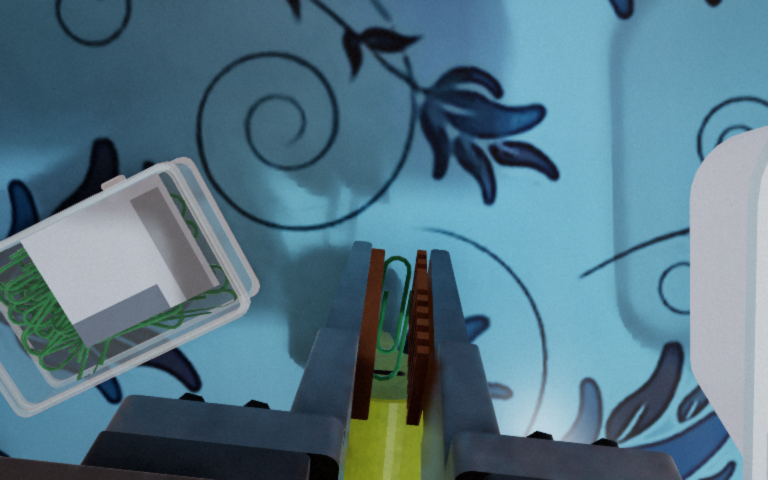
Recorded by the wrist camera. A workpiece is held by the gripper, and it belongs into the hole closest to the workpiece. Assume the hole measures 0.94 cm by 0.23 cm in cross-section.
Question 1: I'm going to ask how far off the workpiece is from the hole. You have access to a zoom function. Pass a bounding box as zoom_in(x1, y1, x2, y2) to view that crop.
zoom_in(280, 200, 510, 430)
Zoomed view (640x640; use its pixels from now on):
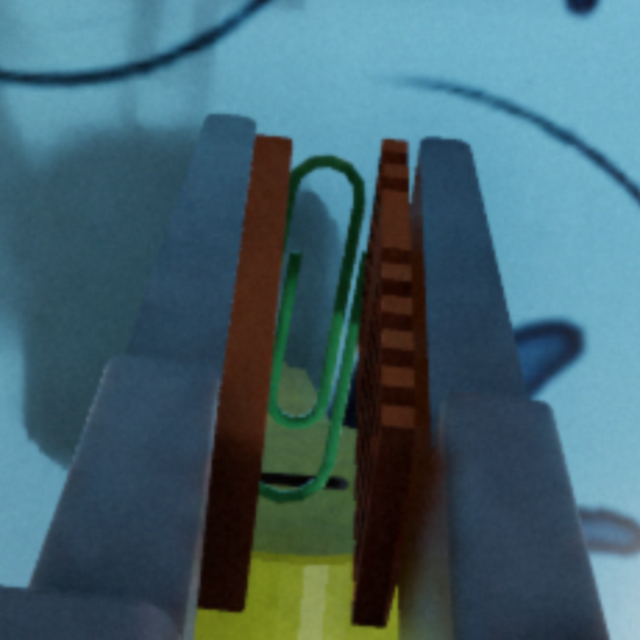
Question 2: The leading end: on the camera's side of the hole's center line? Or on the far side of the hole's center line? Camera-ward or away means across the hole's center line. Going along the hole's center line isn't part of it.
Camera's side
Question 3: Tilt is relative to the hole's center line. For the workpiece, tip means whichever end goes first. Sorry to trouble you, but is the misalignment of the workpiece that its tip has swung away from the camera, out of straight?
No
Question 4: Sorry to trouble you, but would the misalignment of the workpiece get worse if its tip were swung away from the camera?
No
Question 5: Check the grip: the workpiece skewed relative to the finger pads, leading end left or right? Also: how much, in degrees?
Left, 4°
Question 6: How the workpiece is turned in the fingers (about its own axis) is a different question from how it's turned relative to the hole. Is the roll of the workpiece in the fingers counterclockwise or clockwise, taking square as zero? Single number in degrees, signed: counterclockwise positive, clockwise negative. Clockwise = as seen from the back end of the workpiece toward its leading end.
2
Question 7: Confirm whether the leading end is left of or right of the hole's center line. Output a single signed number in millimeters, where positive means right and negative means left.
-0.7
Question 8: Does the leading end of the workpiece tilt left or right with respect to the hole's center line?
Left
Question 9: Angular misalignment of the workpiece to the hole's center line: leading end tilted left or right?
Left
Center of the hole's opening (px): (287, 479)
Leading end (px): (277, 503)
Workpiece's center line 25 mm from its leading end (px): (331, 209)
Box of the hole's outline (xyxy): [233, 471, 340, 488]
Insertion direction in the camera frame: [-0.08, 0.98, 0.21]
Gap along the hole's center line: 1.5 mm
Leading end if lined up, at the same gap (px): (288, 463)
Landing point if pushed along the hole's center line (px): (275, 520)
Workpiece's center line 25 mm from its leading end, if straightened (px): (303, 210)
